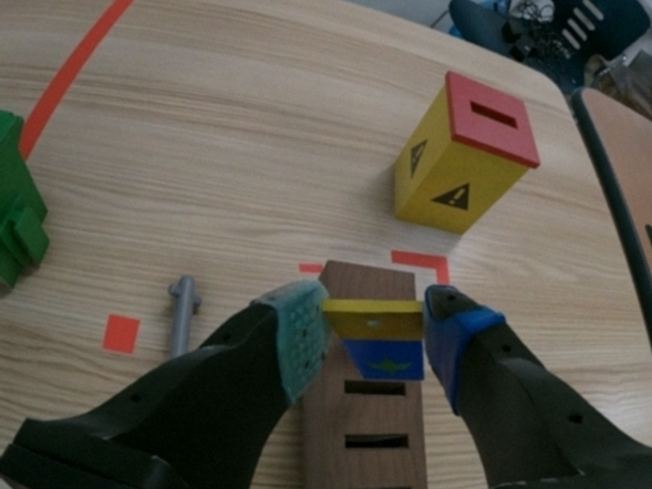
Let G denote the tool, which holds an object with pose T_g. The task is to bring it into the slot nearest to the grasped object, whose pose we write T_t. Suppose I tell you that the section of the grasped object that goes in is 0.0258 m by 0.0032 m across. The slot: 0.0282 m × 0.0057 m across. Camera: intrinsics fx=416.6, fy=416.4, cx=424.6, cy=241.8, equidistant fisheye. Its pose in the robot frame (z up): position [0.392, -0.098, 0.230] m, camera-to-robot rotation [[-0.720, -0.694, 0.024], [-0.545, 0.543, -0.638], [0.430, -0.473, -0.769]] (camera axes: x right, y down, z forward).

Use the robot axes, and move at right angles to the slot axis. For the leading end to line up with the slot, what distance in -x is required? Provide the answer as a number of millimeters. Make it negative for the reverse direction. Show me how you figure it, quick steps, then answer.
Move down in the image ≈ 0.9 mm, along [-0.94, 0.35, 0.00]
Move away from the camera ≈ -5.1 mm, along [-0.35, -0.94, 0.00]
x: 0.9 × -0.94 + -5.1 × -0.35 = 0.9 mm
Answer: -0.9

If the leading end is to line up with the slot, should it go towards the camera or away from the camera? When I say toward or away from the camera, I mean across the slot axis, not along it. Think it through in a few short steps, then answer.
Leading end at (393, 376), slot at (374, 388)
Gap along the axis ≈ 12.9 mm
Pushed straight in, it lands at (383, 382)
Its miss has a component of 10.6 px away from the camera
Scale that way ≈ 2.06 px/mm
Offset = 10.6 / 2.06 = 5.1 mm
Answer: Towards

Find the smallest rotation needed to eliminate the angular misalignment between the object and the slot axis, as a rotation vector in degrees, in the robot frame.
[15, -21, 0]

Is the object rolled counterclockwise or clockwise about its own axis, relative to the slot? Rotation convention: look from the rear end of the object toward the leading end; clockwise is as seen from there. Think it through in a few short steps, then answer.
Across its leading end, its midline runs from (363, 375) to (424, 377)
Matched to the slot, that would run from (363, 377) to (424, 374)
So it's rolled about 5° clockwise
Answer: Clockwise

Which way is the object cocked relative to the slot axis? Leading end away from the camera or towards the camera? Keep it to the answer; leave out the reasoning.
Away

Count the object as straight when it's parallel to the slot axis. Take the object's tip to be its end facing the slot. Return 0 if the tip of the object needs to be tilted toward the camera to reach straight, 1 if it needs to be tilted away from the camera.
0

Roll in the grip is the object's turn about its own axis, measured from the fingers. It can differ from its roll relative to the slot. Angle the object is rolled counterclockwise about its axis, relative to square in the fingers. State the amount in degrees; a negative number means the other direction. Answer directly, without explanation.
-1

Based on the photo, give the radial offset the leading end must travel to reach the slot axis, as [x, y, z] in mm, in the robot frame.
[1.0, 5.1, 0.0]

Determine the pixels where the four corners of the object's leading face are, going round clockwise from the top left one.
(363, 372), (424, 373), (424, 380), (363, 379)

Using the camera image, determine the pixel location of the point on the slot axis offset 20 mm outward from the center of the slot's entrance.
(391, 380)

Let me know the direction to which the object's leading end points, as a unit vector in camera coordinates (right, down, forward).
[0.01, 0.53, 0.85]
